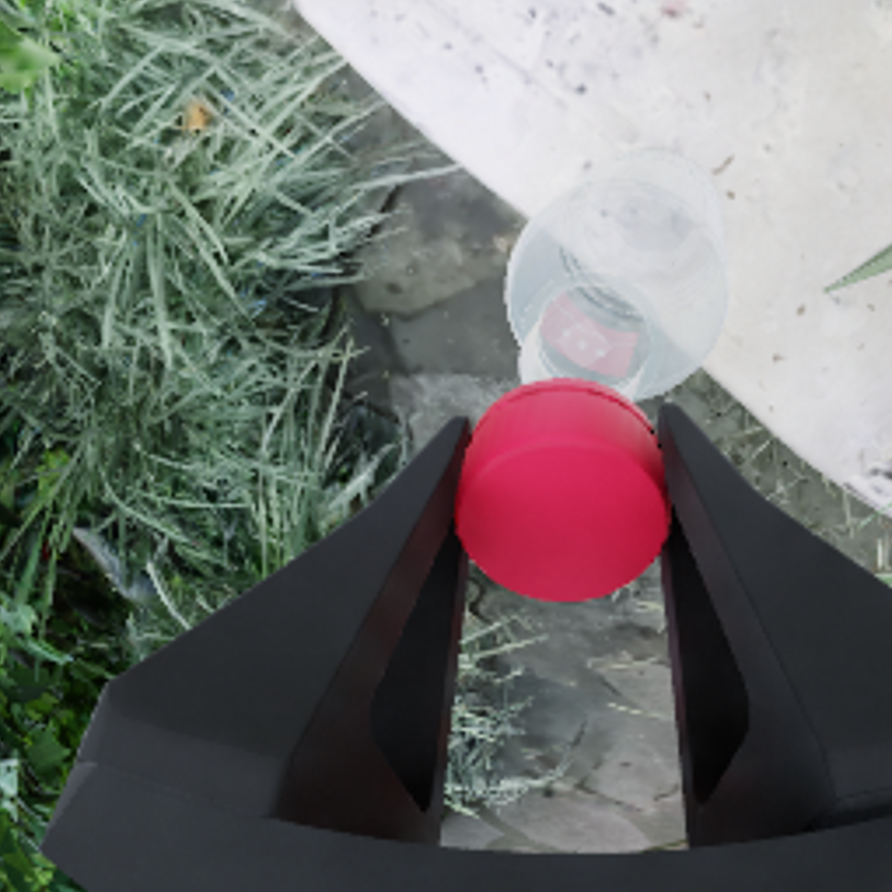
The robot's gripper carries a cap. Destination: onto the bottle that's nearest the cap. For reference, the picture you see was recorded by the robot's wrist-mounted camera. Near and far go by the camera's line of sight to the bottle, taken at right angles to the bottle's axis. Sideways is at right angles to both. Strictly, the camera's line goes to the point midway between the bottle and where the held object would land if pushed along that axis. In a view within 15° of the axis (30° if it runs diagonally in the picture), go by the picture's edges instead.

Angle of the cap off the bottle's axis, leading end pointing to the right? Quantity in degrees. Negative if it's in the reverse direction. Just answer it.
-10
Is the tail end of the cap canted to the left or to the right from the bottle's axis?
right
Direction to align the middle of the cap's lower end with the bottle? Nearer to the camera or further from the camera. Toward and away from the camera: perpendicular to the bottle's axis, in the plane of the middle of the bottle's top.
nearer
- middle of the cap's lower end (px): [564, 464]
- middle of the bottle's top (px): [578, 369]
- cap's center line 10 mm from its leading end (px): [563, 498]
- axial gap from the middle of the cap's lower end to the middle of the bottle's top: 30.4 mm
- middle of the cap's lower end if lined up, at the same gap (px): [544, 438]
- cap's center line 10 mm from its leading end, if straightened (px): [550, 496]
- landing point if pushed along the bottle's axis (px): [594, 390]
